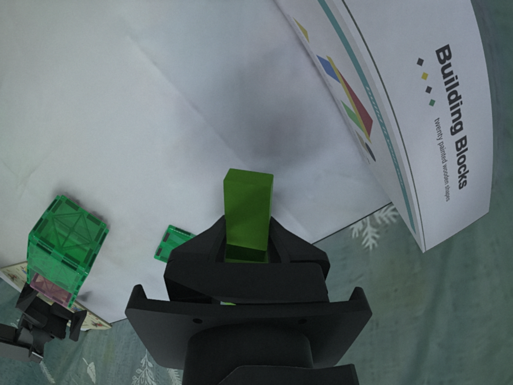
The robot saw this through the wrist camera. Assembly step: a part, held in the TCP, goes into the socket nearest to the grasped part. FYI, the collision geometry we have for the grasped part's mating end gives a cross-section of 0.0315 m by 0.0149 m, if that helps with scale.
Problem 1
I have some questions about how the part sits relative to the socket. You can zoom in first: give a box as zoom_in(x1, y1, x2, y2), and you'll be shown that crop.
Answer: zoom_in(180, 140, 330, 290)
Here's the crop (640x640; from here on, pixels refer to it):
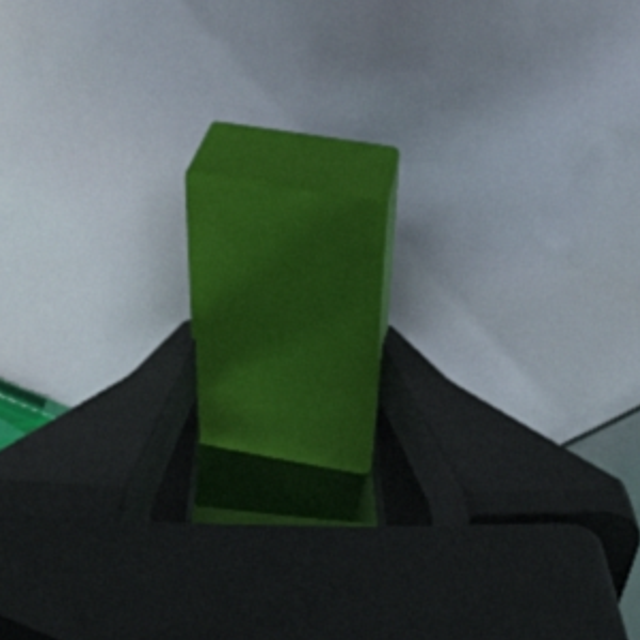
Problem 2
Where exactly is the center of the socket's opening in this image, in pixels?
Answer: (288, 475)
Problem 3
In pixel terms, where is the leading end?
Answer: (290, 429)
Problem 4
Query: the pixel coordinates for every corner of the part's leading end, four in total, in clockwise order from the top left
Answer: (216, 385), (381, 415), (369, 476), (196, 444)
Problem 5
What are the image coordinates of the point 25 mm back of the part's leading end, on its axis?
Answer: (297, 327)
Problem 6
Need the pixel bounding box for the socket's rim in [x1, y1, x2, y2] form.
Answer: [193, 427, 382, 524]
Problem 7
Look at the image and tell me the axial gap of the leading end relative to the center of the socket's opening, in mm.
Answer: 24.1
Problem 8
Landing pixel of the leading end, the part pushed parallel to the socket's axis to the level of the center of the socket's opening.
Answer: (270, 511)
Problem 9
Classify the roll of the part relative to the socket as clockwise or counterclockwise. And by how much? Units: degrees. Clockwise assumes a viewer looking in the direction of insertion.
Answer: 11° clockwise
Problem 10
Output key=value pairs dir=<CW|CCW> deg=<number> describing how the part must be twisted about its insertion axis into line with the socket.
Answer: dir=CCW deg=11
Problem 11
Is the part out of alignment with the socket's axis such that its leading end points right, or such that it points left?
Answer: right
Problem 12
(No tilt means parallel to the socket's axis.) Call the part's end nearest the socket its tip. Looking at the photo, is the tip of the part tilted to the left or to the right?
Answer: To the right.
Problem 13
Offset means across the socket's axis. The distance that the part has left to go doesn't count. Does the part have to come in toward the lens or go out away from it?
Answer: out
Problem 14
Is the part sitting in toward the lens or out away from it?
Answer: in
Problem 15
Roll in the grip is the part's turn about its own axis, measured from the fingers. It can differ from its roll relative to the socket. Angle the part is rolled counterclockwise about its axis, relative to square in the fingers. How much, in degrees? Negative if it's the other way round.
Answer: -12
